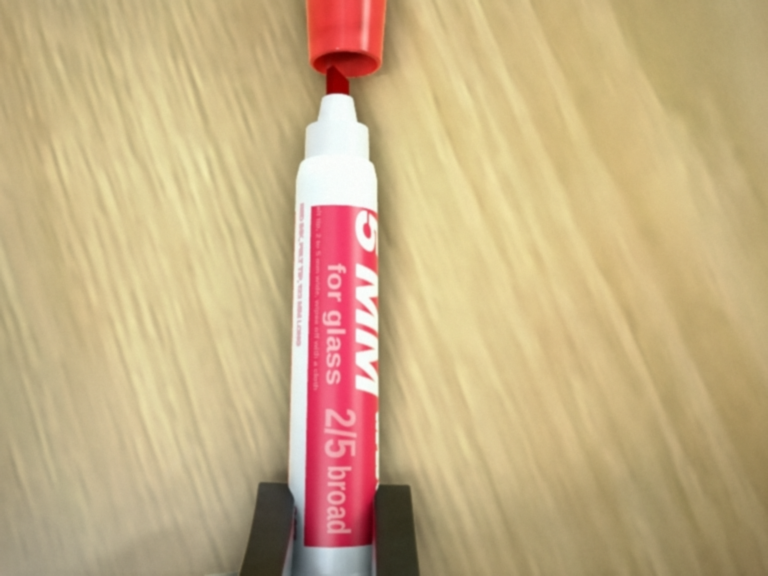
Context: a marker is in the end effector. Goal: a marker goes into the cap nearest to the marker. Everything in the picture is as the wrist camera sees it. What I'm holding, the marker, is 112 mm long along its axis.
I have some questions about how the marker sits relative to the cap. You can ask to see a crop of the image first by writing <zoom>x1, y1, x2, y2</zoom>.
<zoom>230, 0, 440, 210</zoom>
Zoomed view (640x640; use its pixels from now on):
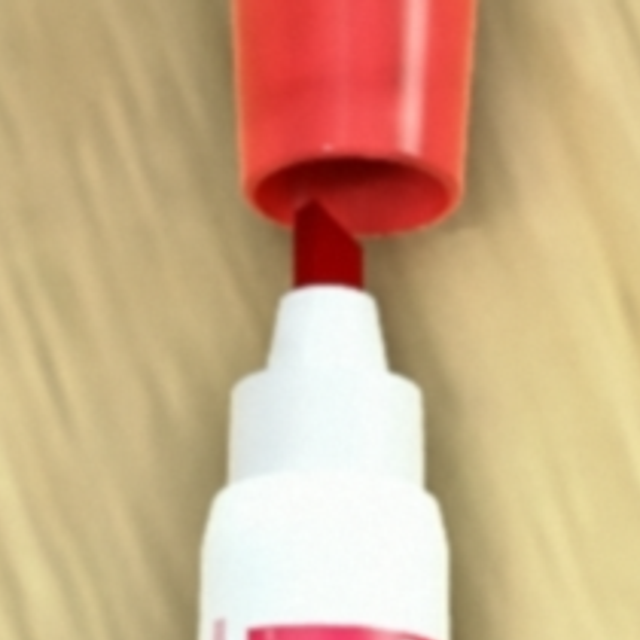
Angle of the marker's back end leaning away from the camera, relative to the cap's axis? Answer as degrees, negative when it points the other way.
0.3
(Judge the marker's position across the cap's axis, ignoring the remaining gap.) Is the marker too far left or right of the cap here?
left
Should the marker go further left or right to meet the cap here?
right
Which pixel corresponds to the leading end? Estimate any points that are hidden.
(319, 209)
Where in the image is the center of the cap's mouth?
(351, 196)
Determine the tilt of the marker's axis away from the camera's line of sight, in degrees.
67.5°
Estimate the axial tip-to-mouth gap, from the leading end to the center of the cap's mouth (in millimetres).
1.1 mm
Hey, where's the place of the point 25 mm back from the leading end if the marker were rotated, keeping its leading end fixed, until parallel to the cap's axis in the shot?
(314, 566)
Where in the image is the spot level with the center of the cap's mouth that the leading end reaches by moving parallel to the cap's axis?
(319, 194)
